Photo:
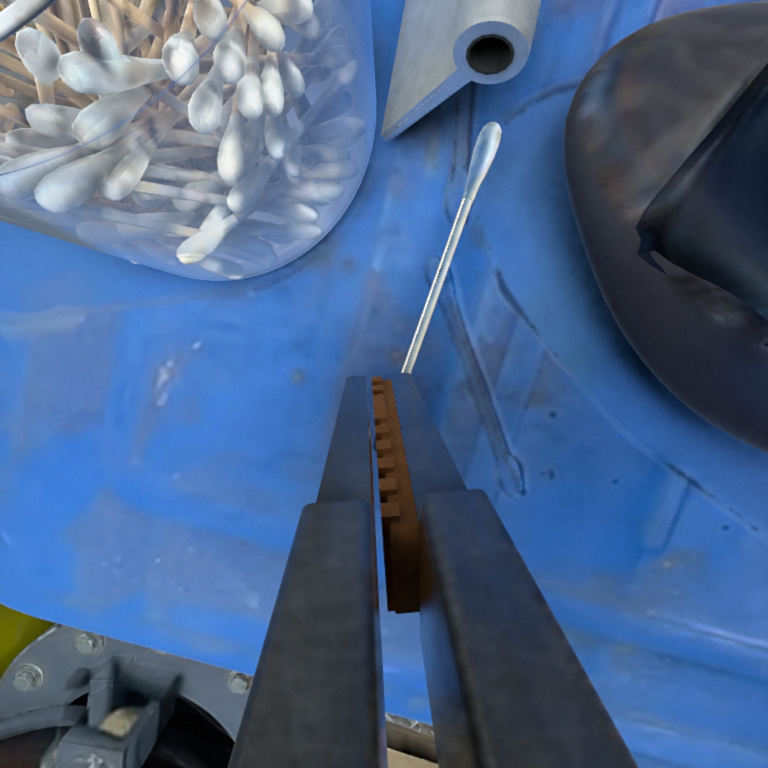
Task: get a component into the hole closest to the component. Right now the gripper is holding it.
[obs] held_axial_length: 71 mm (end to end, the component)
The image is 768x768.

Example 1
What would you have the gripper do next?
Tilt the component's rear end 8 degrees to the right, pivoting on its leading end. Move the component 3 mm to the left and 8 mm toward the viewer. Then push it straight in.
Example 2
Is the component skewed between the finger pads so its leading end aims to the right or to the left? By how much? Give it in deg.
right, 22 degrees
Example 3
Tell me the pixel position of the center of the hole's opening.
(489, 55)
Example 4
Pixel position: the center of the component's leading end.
(494, 124)
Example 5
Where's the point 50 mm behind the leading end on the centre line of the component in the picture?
(409, 362)
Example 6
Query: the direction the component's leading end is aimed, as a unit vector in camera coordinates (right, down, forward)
[0.32, -0.94, -0.13]
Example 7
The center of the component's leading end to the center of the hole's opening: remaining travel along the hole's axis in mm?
6 mm
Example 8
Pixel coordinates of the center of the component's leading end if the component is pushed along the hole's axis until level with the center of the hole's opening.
(501, 92)
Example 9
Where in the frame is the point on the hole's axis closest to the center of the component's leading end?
(482, 91)
